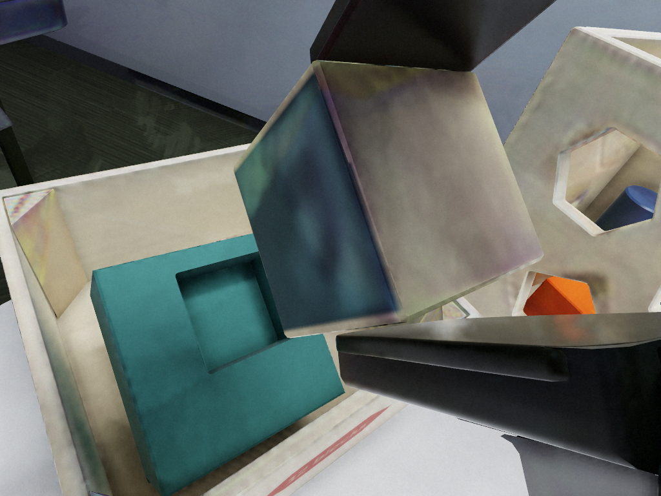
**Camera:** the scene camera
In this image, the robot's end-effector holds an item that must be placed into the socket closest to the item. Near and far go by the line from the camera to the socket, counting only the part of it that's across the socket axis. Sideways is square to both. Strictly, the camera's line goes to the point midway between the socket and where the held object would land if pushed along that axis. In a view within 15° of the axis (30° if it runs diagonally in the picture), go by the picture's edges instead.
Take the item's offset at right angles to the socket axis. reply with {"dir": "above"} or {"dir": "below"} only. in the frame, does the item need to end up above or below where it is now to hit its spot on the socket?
{"dir": "below"}

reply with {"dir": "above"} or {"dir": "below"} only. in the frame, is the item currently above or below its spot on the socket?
{"dir": "above"}

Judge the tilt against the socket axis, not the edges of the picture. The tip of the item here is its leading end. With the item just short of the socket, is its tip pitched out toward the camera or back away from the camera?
Back away from the camera

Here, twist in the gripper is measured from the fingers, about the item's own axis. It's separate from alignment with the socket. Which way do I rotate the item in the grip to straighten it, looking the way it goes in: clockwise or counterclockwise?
clockwise

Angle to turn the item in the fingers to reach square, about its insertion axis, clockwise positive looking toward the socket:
+13°

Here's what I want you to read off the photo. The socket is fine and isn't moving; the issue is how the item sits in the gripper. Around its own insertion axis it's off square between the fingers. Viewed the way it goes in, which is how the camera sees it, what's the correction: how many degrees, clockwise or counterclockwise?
13 degrees clockwise

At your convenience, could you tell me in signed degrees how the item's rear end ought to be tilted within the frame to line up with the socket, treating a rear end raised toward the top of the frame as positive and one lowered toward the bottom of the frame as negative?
+2°

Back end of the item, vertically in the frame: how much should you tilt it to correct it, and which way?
2°, up

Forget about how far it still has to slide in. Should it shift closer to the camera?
No

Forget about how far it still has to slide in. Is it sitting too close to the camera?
Yes

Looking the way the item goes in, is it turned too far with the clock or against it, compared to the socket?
With it

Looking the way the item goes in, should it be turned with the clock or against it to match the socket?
Against it
